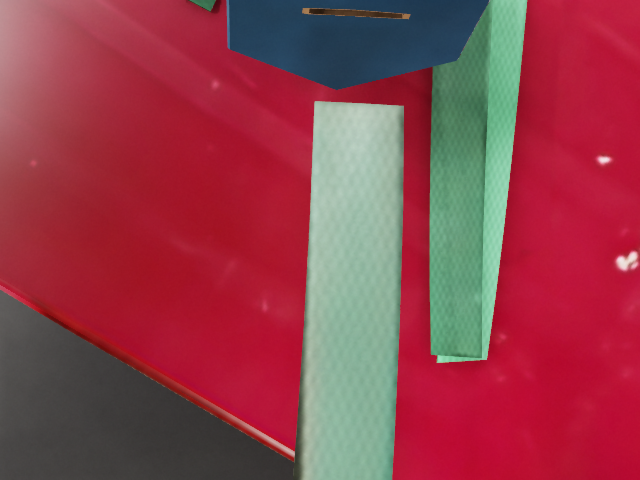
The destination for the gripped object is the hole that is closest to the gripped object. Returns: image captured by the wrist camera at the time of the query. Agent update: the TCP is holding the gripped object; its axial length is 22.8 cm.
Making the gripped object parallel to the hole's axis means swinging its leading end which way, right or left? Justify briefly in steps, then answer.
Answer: Leading end at (359, 101)
50 mm back along its center line: (339, 390)
If it were straight, that would be at (373, 390)
The difference has a component of 34.7 px left
At about 6.32 px/mm, that's 34.7 / 6.32 = 5.5 mm
Its back end leans asin(5.5 / 50) = 6° that way, so its leading end points right
Answer: Left
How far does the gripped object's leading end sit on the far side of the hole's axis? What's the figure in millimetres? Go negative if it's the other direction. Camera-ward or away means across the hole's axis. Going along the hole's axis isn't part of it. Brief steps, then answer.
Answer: Leading end at (359, 101), hole at (356, 13)
Gap along the axis ≈ 17.1 mm
Pushed straight in, it lands at (356, 19)
Its miss has a component of 5.9 px away from the camera
Scale that way ≈ 3.44 px/mm
Offset = 5.9 / 3.44 = 1.7 mm
Answer: 1.7
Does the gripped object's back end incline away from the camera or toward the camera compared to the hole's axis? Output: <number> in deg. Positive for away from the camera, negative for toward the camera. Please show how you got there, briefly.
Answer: If it were straight, the gripped object would be seen about 60° from end-on
It's seen about 69° from end-on
Its back end leans 69 - 60 = 9° away from the camera, so its leading end points toward the camera
Answer: 9
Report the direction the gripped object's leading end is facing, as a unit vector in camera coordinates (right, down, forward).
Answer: [0.08, -0.98, 0.17]
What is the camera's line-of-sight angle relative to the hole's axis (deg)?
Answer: 53 degrees
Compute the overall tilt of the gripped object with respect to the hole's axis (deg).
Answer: 10 degrees
